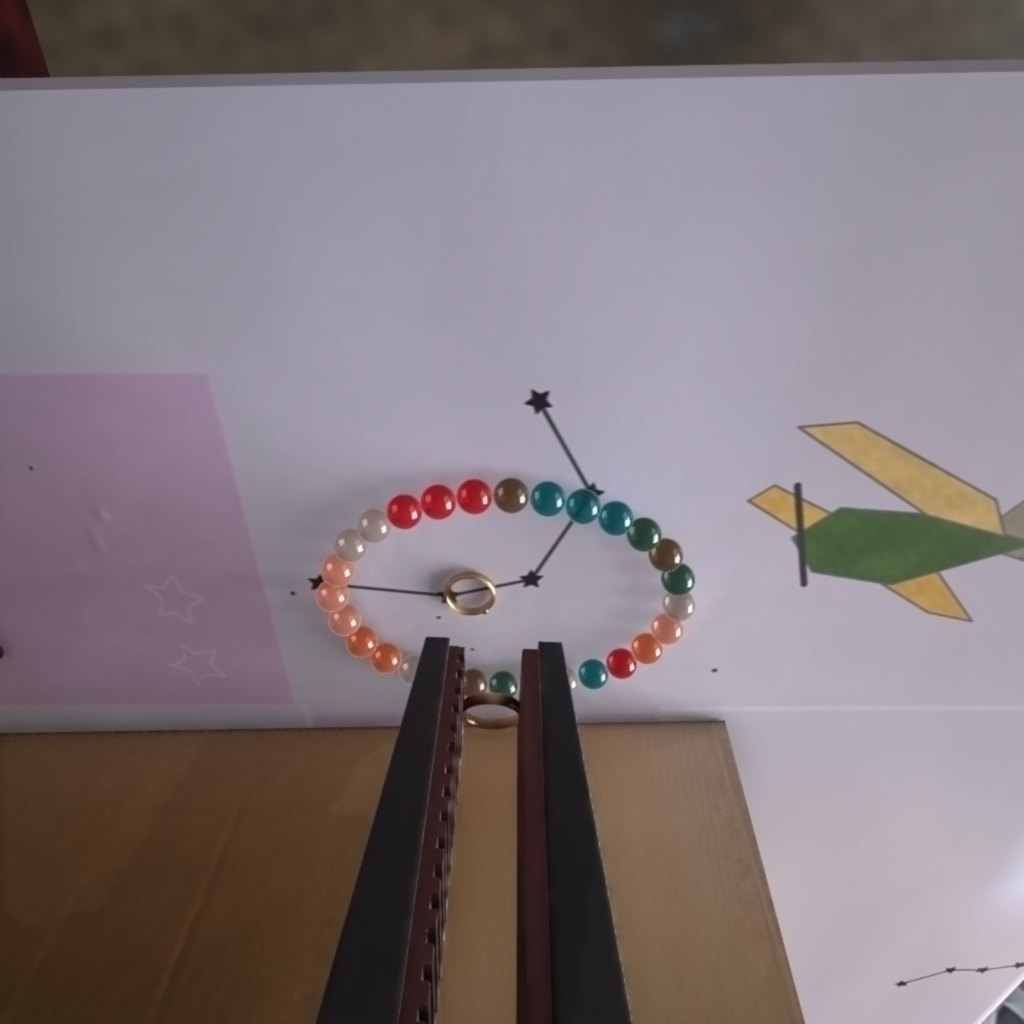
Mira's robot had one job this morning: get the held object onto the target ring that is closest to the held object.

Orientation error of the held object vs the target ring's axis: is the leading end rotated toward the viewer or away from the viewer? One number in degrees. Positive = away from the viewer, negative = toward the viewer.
-16
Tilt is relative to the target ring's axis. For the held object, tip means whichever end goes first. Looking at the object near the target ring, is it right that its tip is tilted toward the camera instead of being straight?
Yes
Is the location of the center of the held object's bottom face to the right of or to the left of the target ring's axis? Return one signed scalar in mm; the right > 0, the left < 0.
5
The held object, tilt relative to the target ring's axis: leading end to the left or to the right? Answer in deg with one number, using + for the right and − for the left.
0
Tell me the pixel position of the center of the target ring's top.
(470, 598)
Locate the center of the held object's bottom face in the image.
(489, 706)
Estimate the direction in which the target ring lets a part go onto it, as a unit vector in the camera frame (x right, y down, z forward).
[0.00, -0.54, 0.84]
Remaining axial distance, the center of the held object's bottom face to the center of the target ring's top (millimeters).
33 mm
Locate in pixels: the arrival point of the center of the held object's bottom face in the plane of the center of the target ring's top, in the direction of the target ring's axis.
(493, 599)
